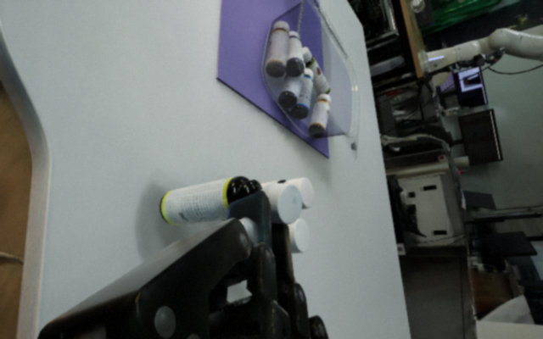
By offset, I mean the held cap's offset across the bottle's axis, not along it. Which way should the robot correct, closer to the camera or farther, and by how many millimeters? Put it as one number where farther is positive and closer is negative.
-1.6 mm

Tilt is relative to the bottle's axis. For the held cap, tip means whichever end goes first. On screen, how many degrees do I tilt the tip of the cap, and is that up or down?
10°, down

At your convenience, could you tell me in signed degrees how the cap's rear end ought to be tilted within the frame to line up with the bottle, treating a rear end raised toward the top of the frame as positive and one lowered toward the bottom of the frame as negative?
+10°

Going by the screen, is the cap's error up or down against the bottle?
The error is down on the screen.

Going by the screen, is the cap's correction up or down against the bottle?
The correction is up on the screen.

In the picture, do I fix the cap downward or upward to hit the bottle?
Fix it upward in the picture.

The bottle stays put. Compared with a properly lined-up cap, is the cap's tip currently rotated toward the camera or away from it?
The tip is rotated 10° away from the camera.

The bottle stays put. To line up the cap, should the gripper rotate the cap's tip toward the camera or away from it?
Rotate the tip 10° toward the camera.
